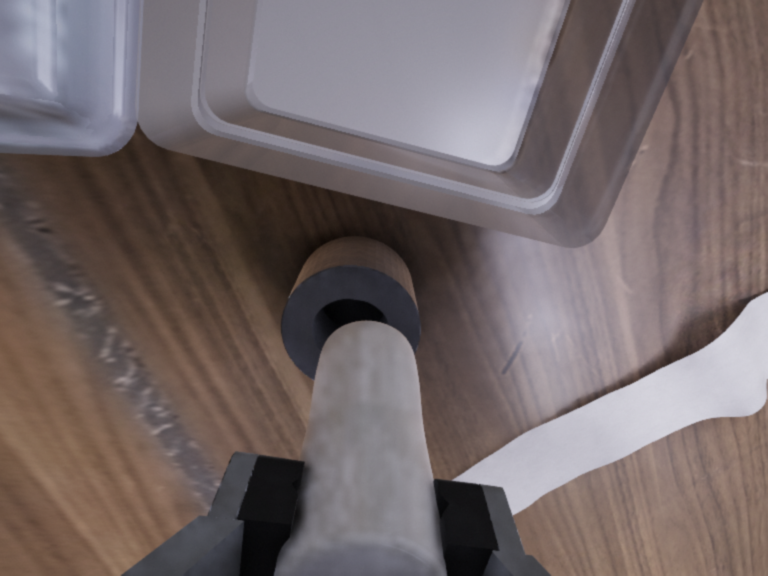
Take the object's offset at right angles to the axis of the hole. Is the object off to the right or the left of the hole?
It's off to the right.

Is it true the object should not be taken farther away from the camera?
No
